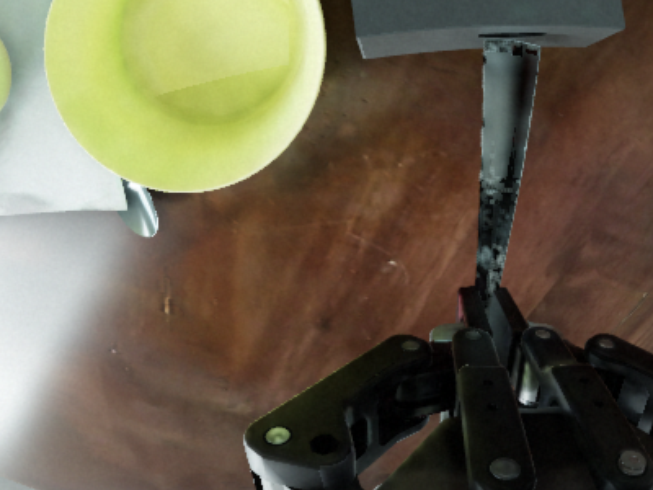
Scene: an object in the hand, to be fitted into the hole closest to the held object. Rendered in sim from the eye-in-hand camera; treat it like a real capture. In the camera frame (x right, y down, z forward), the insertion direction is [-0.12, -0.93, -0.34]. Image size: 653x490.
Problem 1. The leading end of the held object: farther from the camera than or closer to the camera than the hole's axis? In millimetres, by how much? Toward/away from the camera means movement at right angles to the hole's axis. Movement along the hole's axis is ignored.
Hard to tell from this view: probably between 6.0 mm closer and 5.0 mm farther. A closer look or another angle would help.
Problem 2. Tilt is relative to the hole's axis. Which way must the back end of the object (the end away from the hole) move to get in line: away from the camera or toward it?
Toward it
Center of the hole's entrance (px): [511, 35]
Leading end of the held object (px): [512, 39]
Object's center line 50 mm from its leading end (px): [499, 190]
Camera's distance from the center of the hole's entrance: 15.1 cm
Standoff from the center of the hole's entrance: 1.8 mm
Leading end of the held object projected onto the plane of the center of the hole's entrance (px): [511, 34]
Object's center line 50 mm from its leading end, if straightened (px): [528, 195]
